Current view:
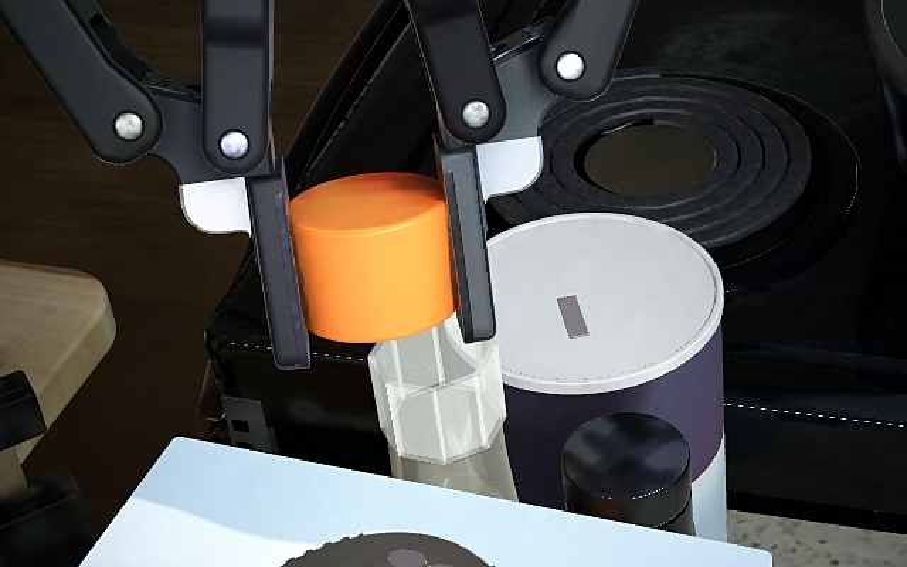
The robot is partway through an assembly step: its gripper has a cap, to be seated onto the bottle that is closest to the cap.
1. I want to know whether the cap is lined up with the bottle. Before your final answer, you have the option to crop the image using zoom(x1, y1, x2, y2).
zoom(190, 100, 540, 450)
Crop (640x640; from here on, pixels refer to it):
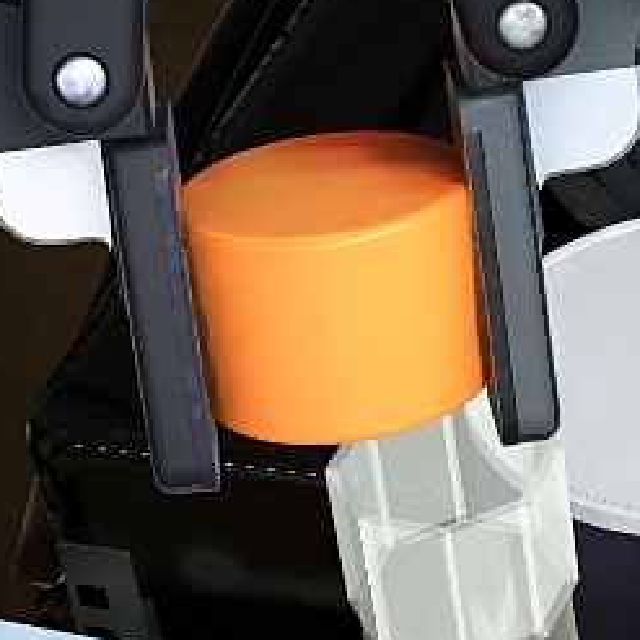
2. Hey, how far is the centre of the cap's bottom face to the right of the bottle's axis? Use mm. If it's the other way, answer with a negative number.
-8.5
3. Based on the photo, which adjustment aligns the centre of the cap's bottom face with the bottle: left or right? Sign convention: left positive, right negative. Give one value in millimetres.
-8.5
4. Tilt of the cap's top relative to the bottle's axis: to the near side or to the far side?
far side
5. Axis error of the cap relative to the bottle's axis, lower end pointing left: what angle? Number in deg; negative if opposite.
2
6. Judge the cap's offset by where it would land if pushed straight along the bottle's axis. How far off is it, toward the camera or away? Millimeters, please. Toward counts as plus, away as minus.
+1.8 mm
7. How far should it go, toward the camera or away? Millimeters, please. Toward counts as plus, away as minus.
-1.8 mm
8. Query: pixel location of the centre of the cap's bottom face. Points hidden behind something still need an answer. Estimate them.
(350, 384)
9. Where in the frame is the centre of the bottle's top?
(443, 458)
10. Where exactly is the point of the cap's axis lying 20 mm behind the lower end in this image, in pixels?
(326, 206)
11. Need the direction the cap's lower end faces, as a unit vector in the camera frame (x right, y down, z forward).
[0.11, 0.91, 0.39]
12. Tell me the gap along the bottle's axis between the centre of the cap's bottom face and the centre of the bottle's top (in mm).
13.2 mm
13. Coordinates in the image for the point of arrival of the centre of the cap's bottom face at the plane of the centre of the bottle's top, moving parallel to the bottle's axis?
(366, 481)
